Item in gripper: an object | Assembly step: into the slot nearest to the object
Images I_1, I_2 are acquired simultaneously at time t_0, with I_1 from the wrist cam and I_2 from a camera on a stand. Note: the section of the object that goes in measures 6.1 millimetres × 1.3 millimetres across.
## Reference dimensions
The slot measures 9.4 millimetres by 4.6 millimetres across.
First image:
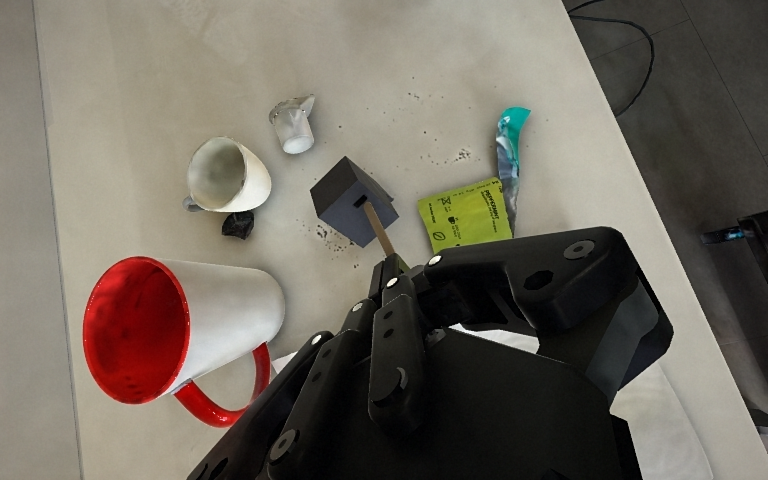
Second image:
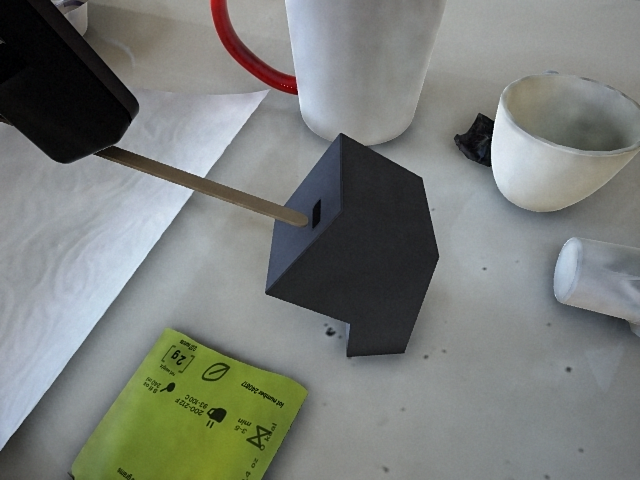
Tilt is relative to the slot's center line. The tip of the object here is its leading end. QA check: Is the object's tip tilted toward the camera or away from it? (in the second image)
The tip is tilted 9° toward the camera.
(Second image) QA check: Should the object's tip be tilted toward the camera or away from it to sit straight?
The tip should be tilted 9° away from the camera.
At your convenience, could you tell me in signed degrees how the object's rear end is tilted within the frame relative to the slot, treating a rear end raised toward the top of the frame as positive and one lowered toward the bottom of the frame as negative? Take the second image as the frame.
-4°
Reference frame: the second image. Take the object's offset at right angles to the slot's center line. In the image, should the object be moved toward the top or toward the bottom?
Top
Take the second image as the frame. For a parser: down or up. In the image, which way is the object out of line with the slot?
down
